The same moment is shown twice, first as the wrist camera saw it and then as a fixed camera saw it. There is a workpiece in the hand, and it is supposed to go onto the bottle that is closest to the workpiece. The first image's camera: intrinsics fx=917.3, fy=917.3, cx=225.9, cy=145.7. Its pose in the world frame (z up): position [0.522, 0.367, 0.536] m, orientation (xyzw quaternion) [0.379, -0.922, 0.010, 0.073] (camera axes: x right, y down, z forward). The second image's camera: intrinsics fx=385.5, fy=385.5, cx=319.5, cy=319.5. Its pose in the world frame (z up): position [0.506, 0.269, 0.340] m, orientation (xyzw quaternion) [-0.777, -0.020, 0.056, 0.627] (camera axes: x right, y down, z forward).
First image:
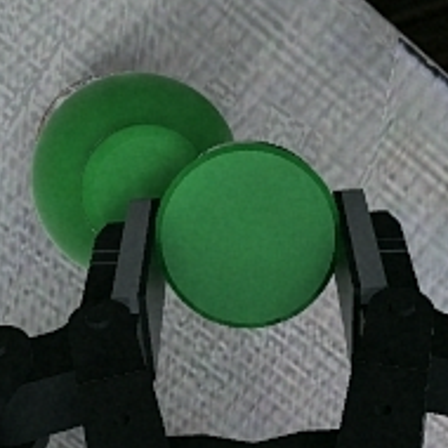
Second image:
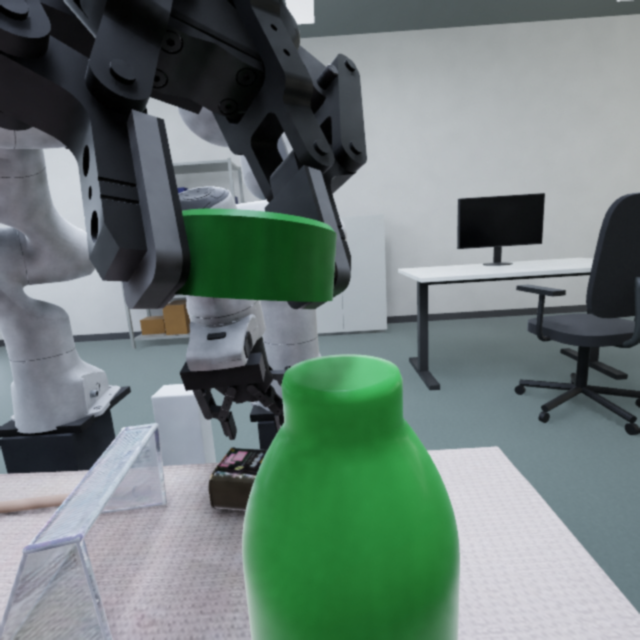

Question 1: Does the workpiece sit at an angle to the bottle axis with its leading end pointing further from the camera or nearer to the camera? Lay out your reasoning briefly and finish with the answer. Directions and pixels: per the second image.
If it were straight, the workpiece would be seen about 82° from end-on
It's seen about 88° from end-on
Its tail end leans 88 - 82 = 6° further from the camera, so its leading end points nearer to the camera
Answer: nearer

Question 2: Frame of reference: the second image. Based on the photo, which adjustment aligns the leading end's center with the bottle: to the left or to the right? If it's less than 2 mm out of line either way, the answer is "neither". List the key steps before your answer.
Leading end at (252, 295), bottle at (341, 371)
Gap along the axis ≈ 24.3 mm
Pushed straight on, it lands at (261, 387)
Its miss has a component of 80.4 px to the left
Scale that way ≈ 3.68 px/mm
Offset = 80.4 / 3.68 = 21.8 mm
Answer: right

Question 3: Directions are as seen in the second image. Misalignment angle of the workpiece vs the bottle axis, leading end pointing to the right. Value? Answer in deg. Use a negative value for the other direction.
-7

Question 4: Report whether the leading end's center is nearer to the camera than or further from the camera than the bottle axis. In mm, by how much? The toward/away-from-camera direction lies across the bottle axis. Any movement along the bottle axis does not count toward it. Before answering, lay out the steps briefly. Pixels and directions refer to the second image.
Leading end at (252, 295), bottle at (341, 371)
Gap along the axis ≈ 24.3 mm
Pushed straight on, it lands at (261, 387)
Its miss has a component of 9.3 px nearer to the camera
Scale that way ≈ 1.3 px/mm
Offset = 9.3 / 1.3 = 7.2 mm
Answer: 7.2 mm nearer
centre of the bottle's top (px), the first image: (146, 190)
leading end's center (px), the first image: (247, 226)
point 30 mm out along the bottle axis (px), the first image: (154, 201)
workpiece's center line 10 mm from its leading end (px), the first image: (247, 232)
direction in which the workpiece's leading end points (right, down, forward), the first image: [0.02, -0.05, 1.00]
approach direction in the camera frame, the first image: [-0.14, -0.04, 0.99]
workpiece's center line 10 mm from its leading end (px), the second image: (254, 254)
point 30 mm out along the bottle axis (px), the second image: (335, 264)
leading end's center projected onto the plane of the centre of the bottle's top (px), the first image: (232, 214)

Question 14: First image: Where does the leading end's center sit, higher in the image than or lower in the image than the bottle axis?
lower

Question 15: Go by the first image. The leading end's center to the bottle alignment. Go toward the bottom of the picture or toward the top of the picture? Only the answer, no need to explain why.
up
